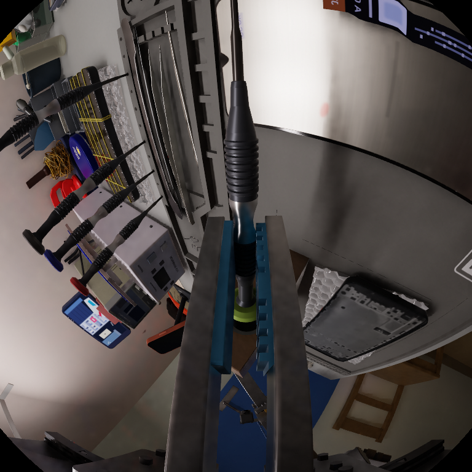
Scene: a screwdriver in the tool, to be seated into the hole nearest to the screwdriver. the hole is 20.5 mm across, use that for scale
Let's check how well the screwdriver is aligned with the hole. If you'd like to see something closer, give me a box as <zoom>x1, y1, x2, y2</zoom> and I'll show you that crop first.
<zoom>140, 190, 340, 390</zoom>
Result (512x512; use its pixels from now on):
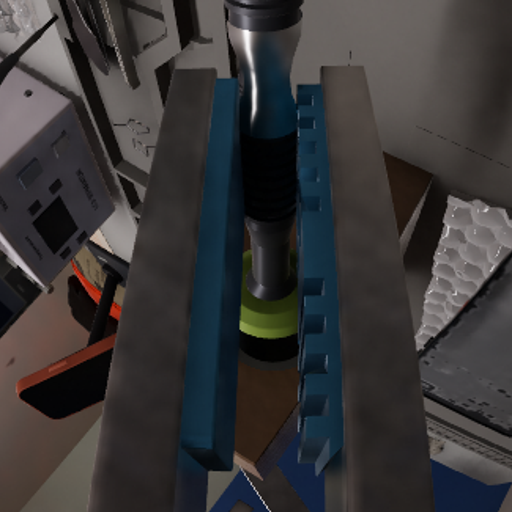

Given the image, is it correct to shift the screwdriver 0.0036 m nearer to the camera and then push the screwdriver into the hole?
No. That move goes the wrong way. Tilt the screwdriver's back end 11° nearer to the camera, pivoting on its leading end. Shift the screwdriver 0.0036 m further from the camera. Then guide it straight in.
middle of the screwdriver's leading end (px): x=271, y=297
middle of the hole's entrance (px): x=273, y=320
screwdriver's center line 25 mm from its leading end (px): x=269, y=209
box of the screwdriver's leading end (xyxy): [220, 257, 322, 340]
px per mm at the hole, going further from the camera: 3.9
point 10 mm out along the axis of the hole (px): x=272, y=305
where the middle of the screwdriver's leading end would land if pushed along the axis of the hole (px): x=273, y=334
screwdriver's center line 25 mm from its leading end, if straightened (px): x=268, y=234
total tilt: 11°
